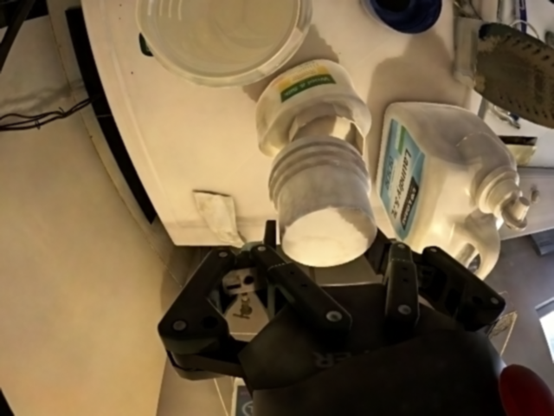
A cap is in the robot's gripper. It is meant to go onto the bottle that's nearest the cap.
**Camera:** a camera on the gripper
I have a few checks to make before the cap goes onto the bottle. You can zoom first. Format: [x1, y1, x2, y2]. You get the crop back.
[190, 60, 390, 260]
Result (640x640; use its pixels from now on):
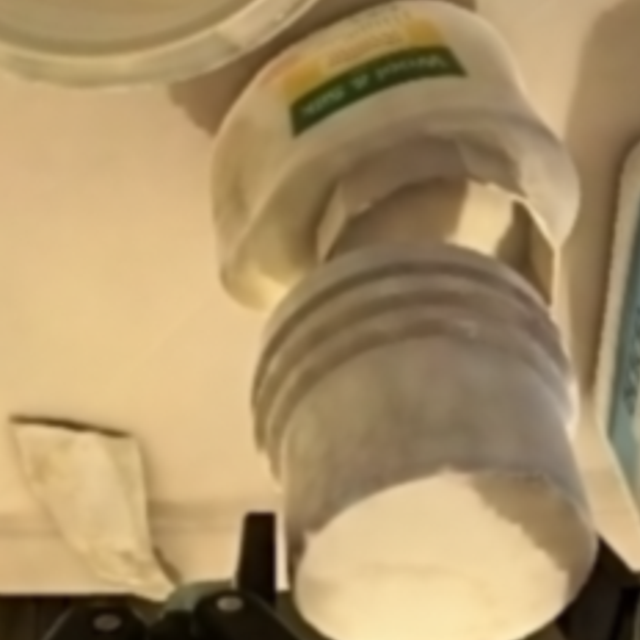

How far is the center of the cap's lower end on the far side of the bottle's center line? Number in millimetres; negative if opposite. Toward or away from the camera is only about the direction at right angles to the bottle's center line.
5.0

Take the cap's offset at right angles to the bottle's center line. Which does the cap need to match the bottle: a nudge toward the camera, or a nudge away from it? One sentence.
It needs a nudge toward the camera.

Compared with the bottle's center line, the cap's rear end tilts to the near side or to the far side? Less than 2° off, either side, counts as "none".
none

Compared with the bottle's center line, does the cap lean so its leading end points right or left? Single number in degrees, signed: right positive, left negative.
0

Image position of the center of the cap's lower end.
(409, 373)

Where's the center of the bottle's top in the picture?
(442, 288)

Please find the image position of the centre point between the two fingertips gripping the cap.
(412, 545)

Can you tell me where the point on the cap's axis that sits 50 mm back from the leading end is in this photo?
(437, 528)

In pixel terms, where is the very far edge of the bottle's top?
(462, 382)

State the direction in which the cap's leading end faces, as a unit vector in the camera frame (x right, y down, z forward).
[0.01, -0.70, 0.72]

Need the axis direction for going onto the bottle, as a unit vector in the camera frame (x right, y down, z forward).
[0.02, -0.69, 0.72]

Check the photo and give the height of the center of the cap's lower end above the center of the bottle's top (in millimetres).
26.2 mm

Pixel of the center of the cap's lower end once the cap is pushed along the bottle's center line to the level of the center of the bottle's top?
(398, 315)
